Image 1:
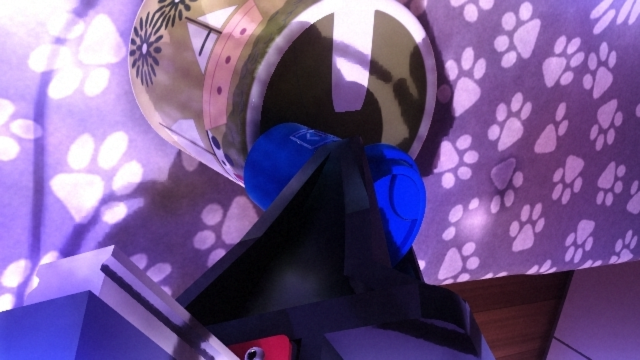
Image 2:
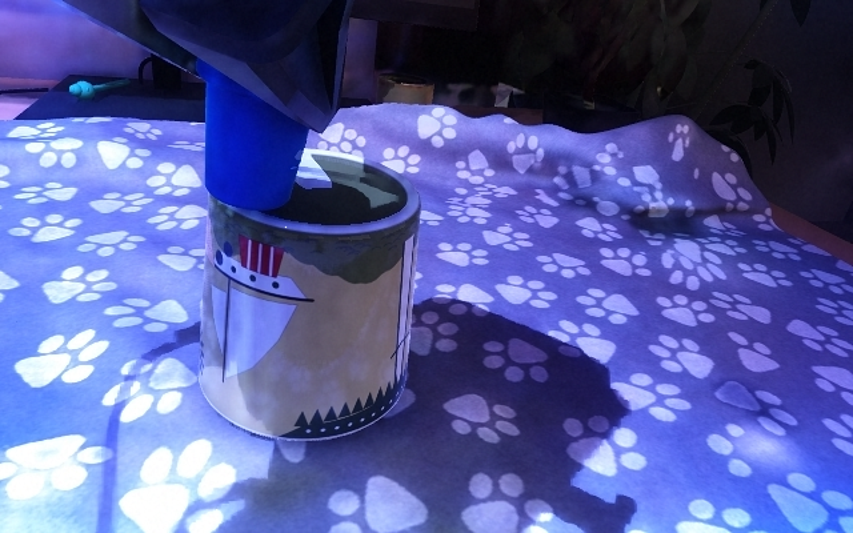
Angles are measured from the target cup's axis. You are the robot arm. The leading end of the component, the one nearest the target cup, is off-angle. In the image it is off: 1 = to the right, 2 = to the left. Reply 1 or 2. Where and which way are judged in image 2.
2

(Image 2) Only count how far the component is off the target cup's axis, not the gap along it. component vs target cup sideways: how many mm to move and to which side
23.9 mm, right

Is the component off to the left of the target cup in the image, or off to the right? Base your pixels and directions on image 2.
It's off to the left.

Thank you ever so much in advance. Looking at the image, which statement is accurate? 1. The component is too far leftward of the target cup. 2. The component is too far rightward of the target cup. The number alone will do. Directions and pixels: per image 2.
1

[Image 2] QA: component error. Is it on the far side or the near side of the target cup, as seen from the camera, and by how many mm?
Near side, 19.8 mm

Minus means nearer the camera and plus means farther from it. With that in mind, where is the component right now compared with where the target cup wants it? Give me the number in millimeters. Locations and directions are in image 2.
-19.8 mm

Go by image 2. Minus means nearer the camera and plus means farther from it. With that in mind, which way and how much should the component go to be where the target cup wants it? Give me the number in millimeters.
+19.8 mm

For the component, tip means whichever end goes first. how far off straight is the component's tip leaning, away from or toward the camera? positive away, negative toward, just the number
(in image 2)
+2°

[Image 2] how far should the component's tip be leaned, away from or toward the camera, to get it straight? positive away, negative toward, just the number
-2°
